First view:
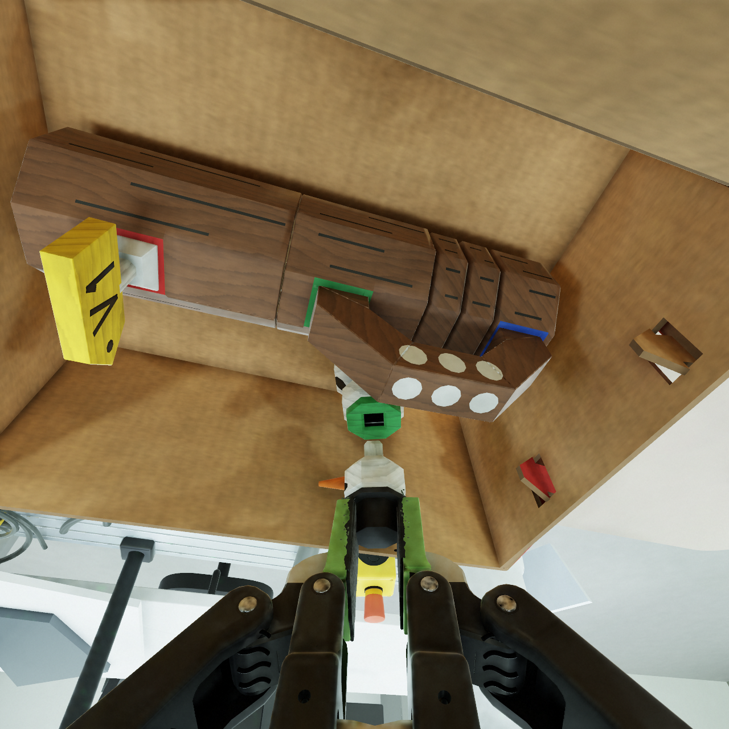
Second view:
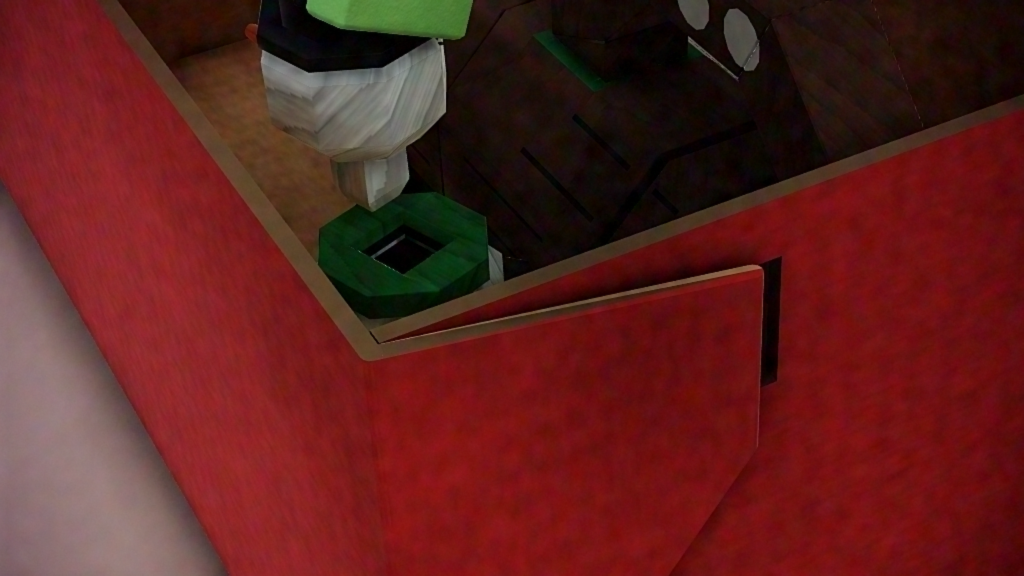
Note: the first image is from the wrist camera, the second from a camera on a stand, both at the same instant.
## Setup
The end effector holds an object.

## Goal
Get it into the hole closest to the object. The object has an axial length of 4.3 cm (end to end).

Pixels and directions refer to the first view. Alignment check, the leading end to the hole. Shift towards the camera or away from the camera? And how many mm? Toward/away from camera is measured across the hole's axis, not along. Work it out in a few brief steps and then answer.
The first view: leading end at (373, 444), hole at (374, 421)
The second view: leading end at (373, 197), hole at (402, 241)
Let g be the gap along the axis, d the offset away from the first view's camera, and s the offset to the right in the first view
s ≈ -0.8 mm
In the first view it looks 9.8 mm out along the axis: 0.74 g + 0.67 d = 9.8
In the second view it looks 6.8 mm out along the axis: 0.81 g - 0.38 d - 0.45 s = 6.8
Solving: g = 9.8 mm, d = 3.9 mm
So: towards, 3.9 mm
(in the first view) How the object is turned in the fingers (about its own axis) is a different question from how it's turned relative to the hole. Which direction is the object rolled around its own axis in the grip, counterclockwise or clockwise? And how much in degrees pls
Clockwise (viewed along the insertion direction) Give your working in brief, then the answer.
Across its leading end, its midline runs from (365, 444) to (380, 443)
Square in the fingers, that would run from (365, 444) to (380, 443)
So it's rolled about 0°
So: 0°
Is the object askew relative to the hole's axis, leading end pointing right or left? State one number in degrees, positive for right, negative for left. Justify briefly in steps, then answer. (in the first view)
Leading end at (373, 444)
30 mm back along its center line: (375, 505)
If it were straight, that would be at (375, 504)
The difference has a component of 0.5 px left
At about 2.55 px/mm, that's 0.5 / 2.55 = 0.2 mm
Its rear end leans asin(0.2 / 30) = 0° that way
So: 0
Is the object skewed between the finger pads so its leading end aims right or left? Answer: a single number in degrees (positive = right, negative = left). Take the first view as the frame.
-2
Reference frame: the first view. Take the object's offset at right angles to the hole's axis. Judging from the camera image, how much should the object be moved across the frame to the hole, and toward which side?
0.8 mm toward the right
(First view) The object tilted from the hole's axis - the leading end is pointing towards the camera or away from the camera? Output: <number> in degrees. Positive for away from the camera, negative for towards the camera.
-1
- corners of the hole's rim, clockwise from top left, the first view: (362, 414), (384, 413), (385, 428), (363, 429)
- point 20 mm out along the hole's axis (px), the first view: (375, 457)
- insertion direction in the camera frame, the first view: [-0.02, -0.64, 0.77]
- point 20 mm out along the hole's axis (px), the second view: (390, 128)
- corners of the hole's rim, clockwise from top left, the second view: (353, 245), (402, 213), (451, 238), (402, 271)
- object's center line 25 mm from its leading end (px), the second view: (353, 49)
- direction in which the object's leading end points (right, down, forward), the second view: [0.07, 0.78, 0.62]
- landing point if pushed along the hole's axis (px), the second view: (380, 251)
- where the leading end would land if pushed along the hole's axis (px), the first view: (372, 427)
